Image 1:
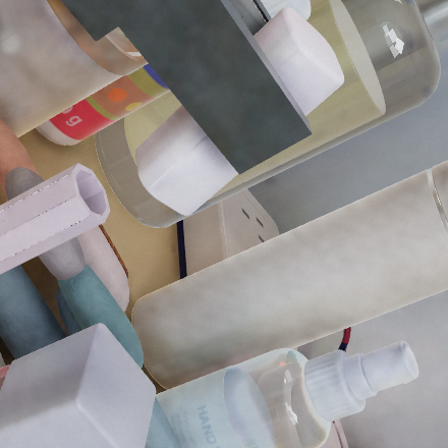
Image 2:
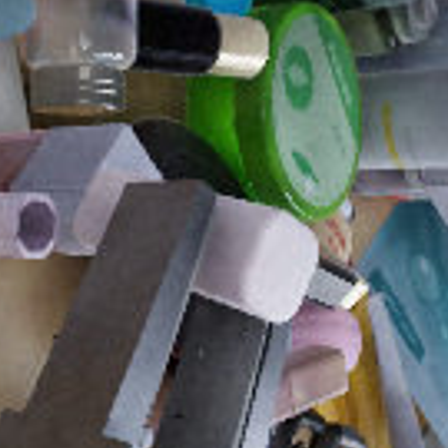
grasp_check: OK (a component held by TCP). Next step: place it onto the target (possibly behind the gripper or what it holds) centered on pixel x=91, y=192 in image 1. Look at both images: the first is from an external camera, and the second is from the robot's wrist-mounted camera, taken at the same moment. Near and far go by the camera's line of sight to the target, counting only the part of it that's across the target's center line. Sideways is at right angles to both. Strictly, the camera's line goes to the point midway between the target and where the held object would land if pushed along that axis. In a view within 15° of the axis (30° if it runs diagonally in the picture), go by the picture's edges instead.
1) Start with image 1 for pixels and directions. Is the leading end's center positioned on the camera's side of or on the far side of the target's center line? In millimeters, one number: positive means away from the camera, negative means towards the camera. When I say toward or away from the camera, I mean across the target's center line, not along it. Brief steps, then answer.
Image 1: leading end at (163, 181), target at (91, 192)
Image 2: leading end at (110, 213), target at (36, 226)
Let g be the gap along the axis, d the offset away from image 1's camera, and s the offset downward in image 1
s ≈ 5.2 mm
In image 1 it looks 14.9 mm out along the axis: 0.9 g + 0.44 d - 0.01 s = 14.9
In image 2 it looks -3.2 mm across the axis (down is positive): -0.86 d - 0.51 s = -3.2
Solving: g = 16.3 mm, d = 0.6 mm
Answer: 0.6
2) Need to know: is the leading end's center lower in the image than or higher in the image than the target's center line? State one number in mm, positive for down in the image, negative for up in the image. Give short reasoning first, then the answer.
Leading end at (163, 181), target at (91, 192)
Gap along the axis ≈ 16.3 mm
Pushed straight on, it lands at (103, 212)
Its miss has a component of 23.3 px down in the image
Scale that way ≈ 4.51 px/mm
Offset = 23.3 / 4.51 = 5.2 mm
Answer: 5.2
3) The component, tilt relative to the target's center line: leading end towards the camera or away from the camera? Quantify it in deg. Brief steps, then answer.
If it were straight, the component would be seen about 69° from end-on
It's seen about 65° from end-on
Its back end leans 69 - 65 = 4° towards the camera, so its leading end points away from the camera
Answer: away, 4°
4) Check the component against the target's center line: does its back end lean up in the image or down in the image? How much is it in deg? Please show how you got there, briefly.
Leading end at (163, 181)
30 mm back along its center line: (264, 89)
If it were straight, that would be at (285, 119)
The difference has a component of 35.8 px up in the image
At about 5.05 px/mm, that's 35.8 / 5.05 = 7.1 mm
Its back end leans asin(7.1 / 30) = 14° that way, so its leading end points down in the image
Answer: up, 14°
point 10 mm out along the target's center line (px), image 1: (127, 173)
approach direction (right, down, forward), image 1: [-0.83, 0.34, 0.43]
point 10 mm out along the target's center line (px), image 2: (72, 228)
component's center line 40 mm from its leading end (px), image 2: (266, 263)
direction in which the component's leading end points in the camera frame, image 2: [-0.61, -0.11, 0.78]
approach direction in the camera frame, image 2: [-0.76, 0.05, 0.65]
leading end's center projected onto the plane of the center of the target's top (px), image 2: (51, 211)
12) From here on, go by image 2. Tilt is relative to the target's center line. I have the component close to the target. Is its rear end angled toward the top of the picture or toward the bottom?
Bottom
